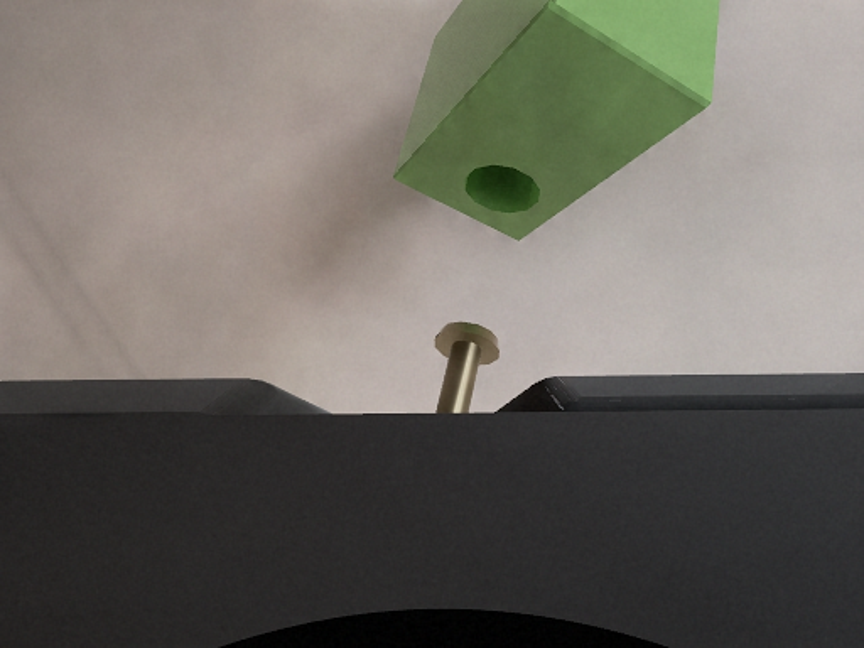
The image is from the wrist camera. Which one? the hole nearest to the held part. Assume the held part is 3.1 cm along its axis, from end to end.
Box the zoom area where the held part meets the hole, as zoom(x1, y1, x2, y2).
zoom(330, 110, 710, 490)
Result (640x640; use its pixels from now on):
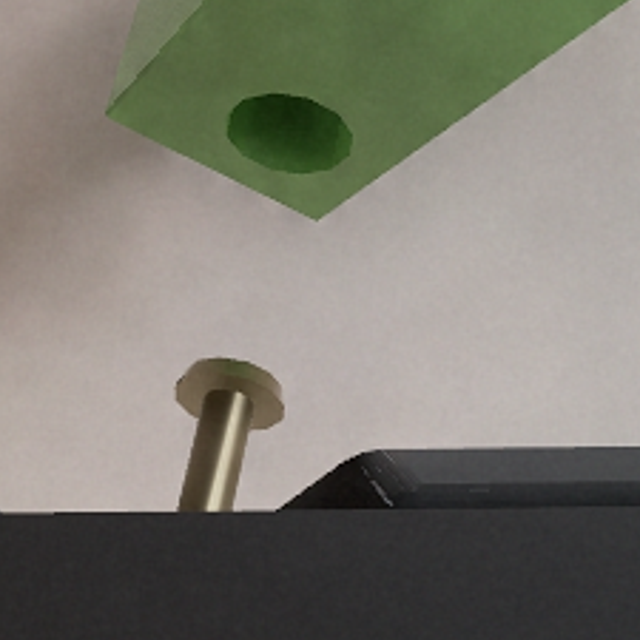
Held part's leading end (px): (235, 375)
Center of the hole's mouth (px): (288, 135)
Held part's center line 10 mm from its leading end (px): (213, 471)
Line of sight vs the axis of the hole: 53.8°
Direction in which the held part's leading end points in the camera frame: [0.22, -0.84, 0.50]
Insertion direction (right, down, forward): [0.22, -0.88, 0.43]
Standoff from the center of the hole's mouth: 28.7 mm
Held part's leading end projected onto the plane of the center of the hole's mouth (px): (290, 125)
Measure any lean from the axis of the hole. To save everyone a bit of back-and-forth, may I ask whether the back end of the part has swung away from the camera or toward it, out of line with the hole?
Toward
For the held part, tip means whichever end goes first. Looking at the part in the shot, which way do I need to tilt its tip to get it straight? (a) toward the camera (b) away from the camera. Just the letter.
a
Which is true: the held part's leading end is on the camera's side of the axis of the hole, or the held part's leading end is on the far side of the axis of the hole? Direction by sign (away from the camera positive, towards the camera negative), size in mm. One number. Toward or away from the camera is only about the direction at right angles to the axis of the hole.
-1.7
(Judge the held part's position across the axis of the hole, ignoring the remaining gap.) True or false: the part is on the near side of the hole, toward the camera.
True
